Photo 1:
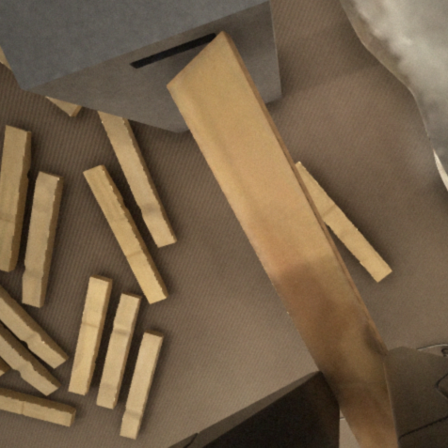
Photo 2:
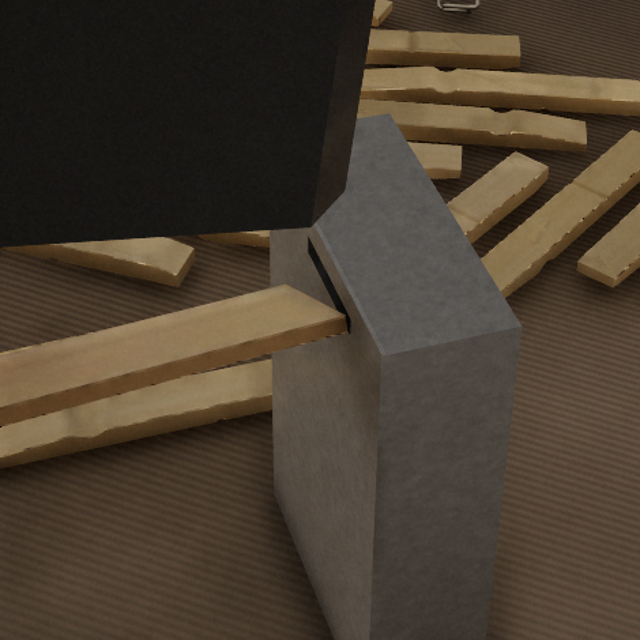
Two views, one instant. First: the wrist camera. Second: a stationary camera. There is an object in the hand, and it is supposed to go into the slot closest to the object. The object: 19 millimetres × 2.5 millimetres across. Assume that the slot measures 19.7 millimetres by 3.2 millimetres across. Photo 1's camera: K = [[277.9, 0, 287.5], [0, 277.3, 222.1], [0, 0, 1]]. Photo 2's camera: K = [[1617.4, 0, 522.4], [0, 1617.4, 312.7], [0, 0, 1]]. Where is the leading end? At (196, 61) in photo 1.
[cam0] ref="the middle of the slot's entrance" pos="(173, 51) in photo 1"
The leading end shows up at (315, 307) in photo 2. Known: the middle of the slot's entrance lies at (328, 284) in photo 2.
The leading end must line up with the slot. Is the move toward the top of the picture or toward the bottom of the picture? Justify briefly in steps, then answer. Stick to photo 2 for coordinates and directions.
Leading end at (315, 307), slot at (328, 284)
Gap along the axis ≈ 3.1 mm
Pushed straight in, it lands at (336, 303)
Its miss has a component of 19.9 px toward the bottom of the picture
Scale that way ≈ 7.03 px/mm
Offset = 19.9 / 7.03 = 2.8 mm
Answer: up

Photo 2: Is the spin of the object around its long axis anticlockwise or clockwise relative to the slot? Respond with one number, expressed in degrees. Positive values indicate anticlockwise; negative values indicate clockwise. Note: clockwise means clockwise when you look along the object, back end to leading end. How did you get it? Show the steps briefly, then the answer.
Across its leading end, its midline runs from (314, 299) to (316, 315)
Matched to the slot, that would run from (316, 300) to (314, 314)
So it's rolled about 23° anticlockwise
Answer: 23

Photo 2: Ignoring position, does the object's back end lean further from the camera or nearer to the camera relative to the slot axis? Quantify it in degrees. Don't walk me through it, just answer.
nearer, 10°

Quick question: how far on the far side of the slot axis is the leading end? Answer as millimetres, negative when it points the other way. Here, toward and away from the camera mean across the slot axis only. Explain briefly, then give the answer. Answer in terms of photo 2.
Photo 2: leading end at (315, 307), slot at (328, 284)
Photo 1: leading end at (196, 61), slot at (173, 51)
Let g be the gap along the axis, d the offset away from photo 2's camera, and s the offset downward in photo 2
s ≈ 2.8 mm
In photo 2 it looks 2.4 mm out along the axis: 0.97 g + 0.24 d = 2.4
In photo 1 it looks 3.8 mm across the axis (right is positive): -0.56 d + 0.83 s = 3.8
Solving: g = 3.1 mm, d = -2.6 mm
Answer: -2.6

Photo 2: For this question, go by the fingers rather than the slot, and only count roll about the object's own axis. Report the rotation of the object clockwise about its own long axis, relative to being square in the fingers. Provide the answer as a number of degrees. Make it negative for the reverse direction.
-12

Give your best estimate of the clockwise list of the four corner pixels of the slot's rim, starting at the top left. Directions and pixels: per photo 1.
(128, 63), (214, 32), (218, 39), (136, 68)

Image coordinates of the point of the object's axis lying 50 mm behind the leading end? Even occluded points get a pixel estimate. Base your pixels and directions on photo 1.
(298, 259)

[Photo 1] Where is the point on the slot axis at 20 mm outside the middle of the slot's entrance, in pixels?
(207, 142)

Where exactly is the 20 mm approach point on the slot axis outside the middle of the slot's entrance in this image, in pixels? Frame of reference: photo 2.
(190, 311)

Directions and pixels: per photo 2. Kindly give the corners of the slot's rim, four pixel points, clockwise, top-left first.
(308, 235), (350, 319), (350, 336), (308, 252)

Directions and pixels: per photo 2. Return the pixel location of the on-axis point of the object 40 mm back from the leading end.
(37, 380)

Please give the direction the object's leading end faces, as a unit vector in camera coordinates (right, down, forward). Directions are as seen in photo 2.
[0.83, -0.24, 0.51]

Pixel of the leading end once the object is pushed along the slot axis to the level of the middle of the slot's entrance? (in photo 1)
(190, 46)
